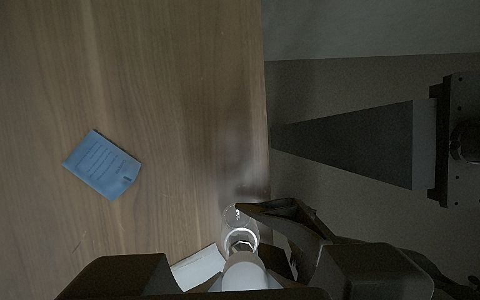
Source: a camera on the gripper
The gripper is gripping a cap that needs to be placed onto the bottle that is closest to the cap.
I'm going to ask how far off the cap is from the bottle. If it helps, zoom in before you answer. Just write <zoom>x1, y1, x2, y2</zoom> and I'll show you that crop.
<zoom>200, 200, 300, 300</zoom>
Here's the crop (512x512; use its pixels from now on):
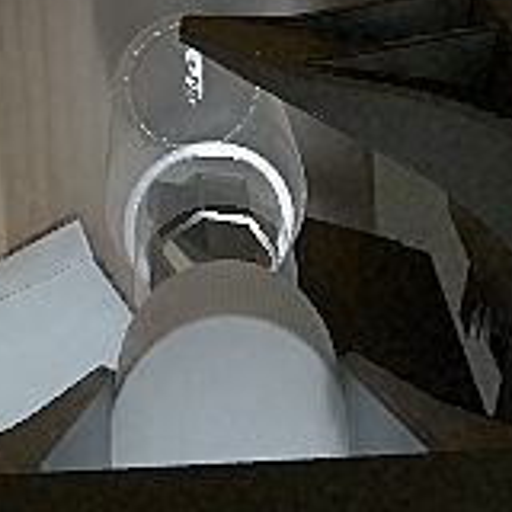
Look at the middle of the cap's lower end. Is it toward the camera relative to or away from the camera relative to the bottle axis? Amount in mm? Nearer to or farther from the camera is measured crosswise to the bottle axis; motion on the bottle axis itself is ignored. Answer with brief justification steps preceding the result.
Leading end at (227, 378), bottle at (214, 272)
Gap along the axis ≈ 25.4 mm
Pushed straight on, it lands at (215, 271)
Its miss has a component of 0.4 px toward the camera
Scale that way ≈ 4.76 px/mm
Offset = 0.4 / 4.76 = 0.1 mm
So: toward, 0.1 mm
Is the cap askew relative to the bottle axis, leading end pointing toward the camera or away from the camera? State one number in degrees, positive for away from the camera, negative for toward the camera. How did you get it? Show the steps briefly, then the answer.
If it were straight, the cap would be seen about 42° from end-on
It's seen about 28° from end-on
Its back end leans 42 - 28 = 14° toward the camera, so its leading end points away from the camera
So: 14
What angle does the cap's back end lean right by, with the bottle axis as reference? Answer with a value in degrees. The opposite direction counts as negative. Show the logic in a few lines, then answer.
Leading end at (227, 378)
10 mm back along its center line: (228, 416)
If it were straight, that would be at (232, 431)
The difference has a component of 2.3 px left
At about 6.45 px/mm, that's 2.3 / 6.45 = 0.4 mm
Its back end leans asin(0.4 / 10) = 2° that way, so its leading end points right
So: -2
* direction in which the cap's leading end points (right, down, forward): [0.00, 0.15, 0.99]
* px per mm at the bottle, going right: 5.1
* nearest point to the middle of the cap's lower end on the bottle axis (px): (226, 379)
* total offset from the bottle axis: 0.1 mm
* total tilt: 14°
